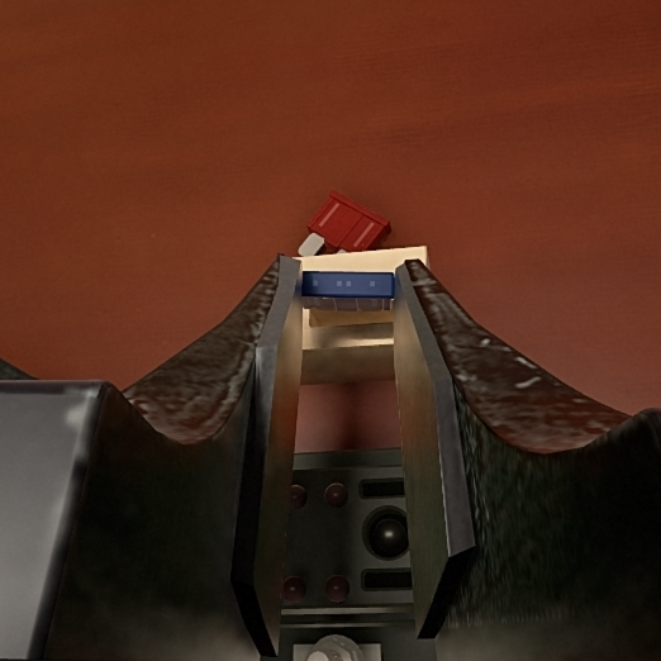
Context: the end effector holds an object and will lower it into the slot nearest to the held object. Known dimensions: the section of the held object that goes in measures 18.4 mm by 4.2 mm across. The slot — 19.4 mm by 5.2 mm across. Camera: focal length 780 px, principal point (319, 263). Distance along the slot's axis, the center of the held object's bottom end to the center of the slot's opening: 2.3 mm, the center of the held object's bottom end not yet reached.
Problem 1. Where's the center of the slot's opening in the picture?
(352, 313)

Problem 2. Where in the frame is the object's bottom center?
(348, 309)

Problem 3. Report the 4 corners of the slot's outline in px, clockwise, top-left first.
(309, 306), (395, 299), (396, 321), (308, 327)

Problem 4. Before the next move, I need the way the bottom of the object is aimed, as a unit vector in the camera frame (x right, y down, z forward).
[0.08, 0.31, 0.95]

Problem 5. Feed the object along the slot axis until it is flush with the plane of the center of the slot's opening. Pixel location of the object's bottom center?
(350, 313)

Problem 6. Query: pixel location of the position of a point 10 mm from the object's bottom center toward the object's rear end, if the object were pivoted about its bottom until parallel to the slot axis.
(340, 289)

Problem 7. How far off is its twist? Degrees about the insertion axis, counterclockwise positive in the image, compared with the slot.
-3

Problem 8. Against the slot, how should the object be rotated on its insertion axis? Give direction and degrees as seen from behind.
Anticlockwise 3°

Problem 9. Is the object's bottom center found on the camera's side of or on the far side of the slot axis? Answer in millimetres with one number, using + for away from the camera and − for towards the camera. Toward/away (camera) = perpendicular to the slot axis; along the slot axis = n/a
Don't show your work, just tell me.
0

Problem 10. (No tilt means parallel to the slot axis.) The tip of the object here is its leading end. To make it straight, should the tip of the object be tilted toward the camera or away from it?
The tip should be tilted 12° toward the camera.

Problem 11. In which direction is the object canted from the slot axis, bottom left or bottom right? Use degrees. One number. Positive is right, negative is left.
-3

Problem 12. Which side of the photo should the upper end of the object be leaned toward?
The left.
